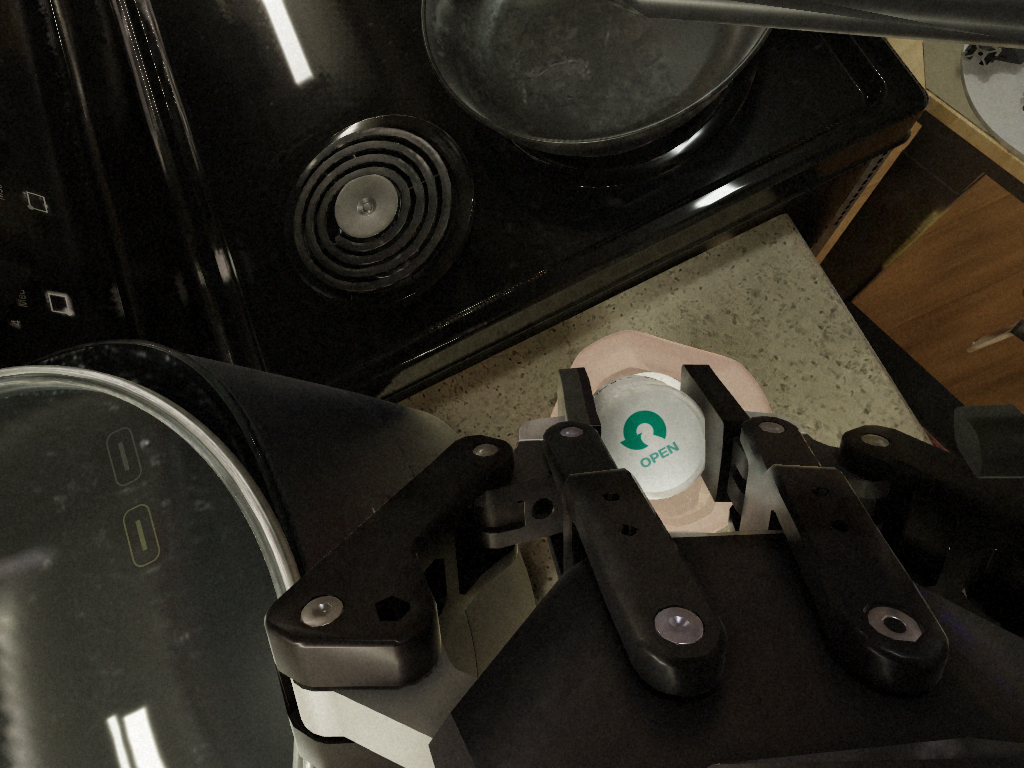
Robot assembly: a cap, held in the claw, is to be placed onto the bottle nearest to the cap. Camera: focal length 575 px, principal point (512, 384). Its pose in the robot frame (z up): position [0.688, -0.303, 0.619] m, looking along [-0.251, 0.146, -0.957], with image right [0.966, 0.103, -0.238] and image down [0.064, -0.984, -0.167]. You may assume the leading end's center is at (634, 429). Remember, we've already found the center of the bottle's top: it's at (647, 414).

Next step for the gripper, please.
Tilt the cap's rear end 11 degrees to the left and 16 degrees toward the top of the picture, pivoting on its leading end. Move the cap 3.8 mm to the right and 5.3 mm toward the top of the picture. Then guide it straight on.
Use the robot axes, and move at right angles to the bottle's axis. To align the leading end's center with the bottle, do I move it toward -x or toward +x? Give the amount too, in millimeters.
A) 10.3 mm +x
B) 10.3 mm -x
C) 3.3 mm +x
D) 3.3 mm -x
C
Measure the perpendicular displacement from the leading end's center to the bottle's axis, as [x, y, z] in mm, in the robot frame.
[3.3, 5.7, 0.0]
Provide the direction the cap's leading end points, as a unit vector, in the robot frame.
[-0.22, 0.25, -0.94]
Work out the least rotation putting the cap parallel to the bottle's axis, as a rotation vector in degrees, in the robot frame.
[-15, -13, 0]
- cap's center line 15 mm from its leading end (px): (644, 439)
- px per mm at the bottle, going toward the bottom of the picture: 3.3
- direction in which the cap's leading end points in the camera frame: [0.03, -0.10, 0.99]
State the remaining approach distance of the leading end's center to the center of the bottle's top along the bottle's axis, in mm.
Unclear from nearly end-on: probably 0 to 12 mm. A side view would settle it.
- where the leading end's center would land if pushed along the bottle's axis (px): (635, 432)
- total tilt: 20 degrees
